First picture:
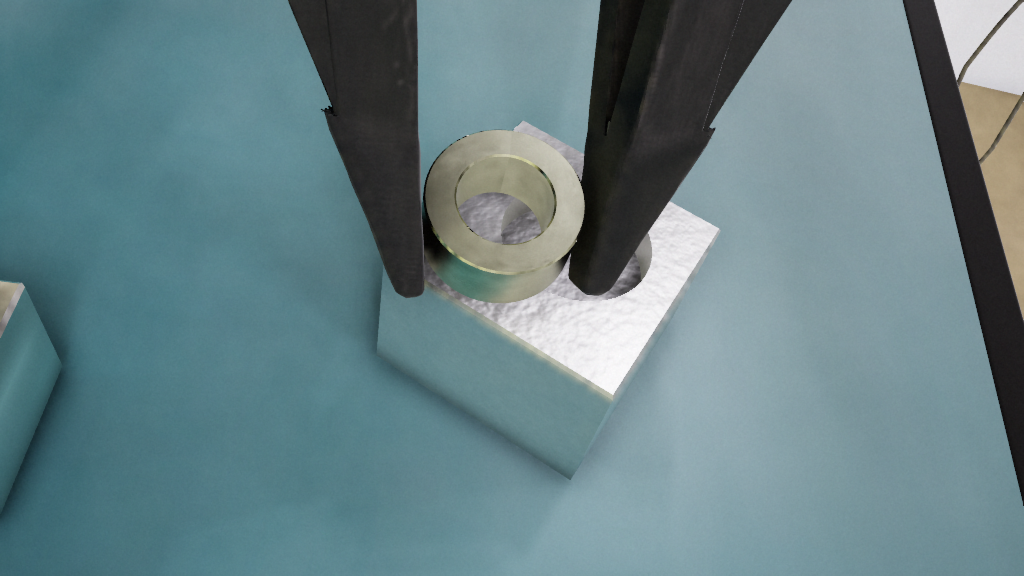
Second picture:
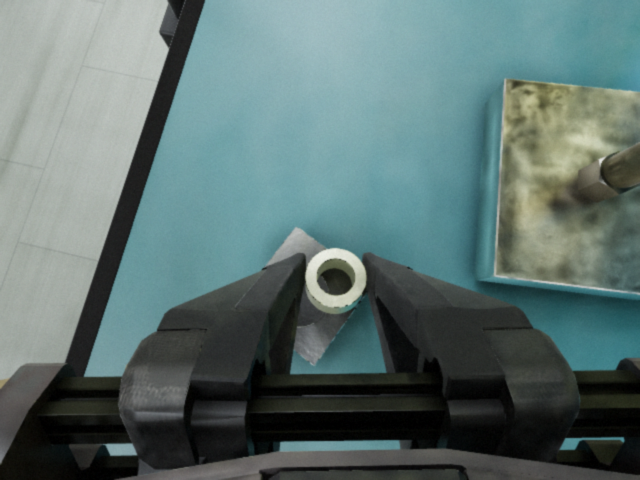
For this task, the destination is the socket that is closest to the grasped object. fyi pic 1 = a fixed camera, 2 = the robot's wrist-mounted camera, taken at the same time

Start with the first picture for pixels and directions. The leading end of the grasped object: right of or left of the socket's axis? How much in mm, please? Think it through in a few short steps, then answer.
Leading end at (495, 233), socket at (577, 238)
Gap along the axis ≈ 5.7 mm
Pushed straight in, it lands at (490, 255)
Its miss has a component of 78.2 px left
Scale that way ≈ 5.77 px/mm
Offset = 78.2 / 5.77 = 13.6 mm
Answer: Left, 13.6 mm
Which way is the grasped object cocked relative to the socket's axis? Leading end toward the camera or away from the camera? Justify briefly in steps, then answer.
If it were straight, the grasped object would be seen about 41° from end-on
It's seen about 27° from end-on
Its rear end leans 41 - 27 = 14° toward the camera, so its leading end points away from the camera
Answer: Away
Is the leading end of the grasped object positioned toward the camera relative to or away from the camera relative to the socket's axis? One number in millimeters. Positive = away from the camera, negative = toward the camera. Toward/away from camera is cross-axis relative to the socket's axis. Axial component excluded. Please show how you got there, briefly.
Leading end at (495, 233), socket at (577, 238)
Gap along the axis ≈ 5.7 mm
Pushed straight in, it lands at (490, 255)
Its miss has a component of 40.8 px toward the camera
Scale that way ≈ 4.36 px/mm
Offset = 40.8 / 4.36 = 9.4 mm
Answer: -9.4
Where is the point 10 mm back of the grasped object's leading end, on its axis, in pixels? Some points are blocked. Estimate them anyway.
(504, 204)
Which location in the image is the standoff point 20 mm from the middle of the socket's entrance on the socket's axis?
(605, 157)
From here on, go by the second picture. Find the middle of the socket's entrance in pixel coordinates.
(298, 296)
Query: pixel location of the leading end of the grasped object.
(334, 285)
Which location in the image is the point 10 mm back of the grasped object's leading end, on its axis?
(335, 278)
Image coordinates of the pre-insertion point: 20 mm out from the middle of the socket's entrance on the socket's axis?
(294, 295)
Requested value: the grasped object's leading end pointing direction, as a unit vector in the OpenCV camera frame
[-0.02, 0.39, 0.92]
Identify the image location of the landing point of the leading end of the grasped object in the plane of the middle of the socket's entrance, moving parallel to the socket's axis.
(334, 285)
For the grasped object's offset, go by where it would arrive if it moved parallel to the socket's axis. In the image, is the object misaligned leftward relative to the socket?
No
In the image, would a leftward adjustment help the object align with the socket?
Yes
